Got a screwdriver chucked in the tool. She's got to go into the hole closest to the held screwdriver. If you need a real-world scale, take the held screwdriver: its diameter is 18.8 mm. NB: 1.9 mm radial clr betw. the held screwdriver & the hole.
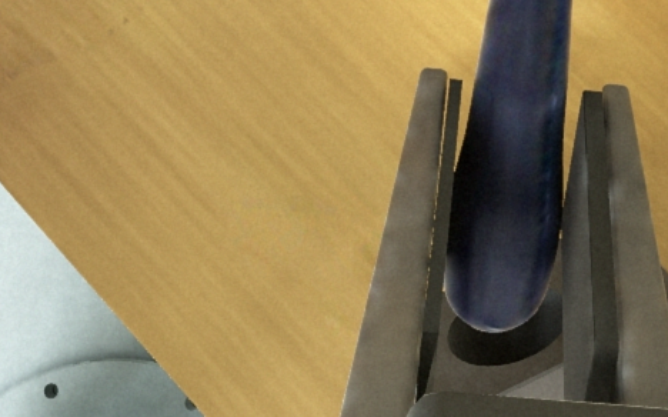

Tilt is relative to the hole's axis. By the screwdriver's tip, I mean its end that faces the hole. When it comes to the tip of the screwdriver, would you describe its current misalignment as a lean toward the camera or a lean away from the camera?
Away
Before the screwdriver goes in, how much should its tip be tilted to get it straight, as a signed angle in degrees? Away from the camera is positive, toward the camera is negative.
-6°
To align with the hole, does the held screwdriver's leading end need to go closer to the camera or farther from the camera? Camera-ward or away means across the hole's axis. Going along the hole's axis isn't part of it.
farther
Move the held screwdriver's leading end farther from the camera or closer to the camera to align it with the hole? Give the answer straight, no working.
farther
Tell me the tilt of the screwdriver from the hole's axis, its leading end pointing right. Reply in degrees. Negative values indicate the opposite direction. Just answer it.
-18
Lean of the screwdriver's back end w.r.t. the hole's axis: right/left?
right
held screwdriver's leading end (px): (491, 315)
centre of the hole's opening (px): (508, 323)
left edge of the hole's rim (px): (447, 343)
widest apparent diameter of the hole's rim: 126 px
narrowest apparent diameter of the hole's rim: 74 px
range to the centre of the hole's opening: 22.9 cm
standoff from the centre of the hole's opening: 12 mm
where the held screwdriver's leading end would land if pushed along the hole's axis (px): (508, 373)
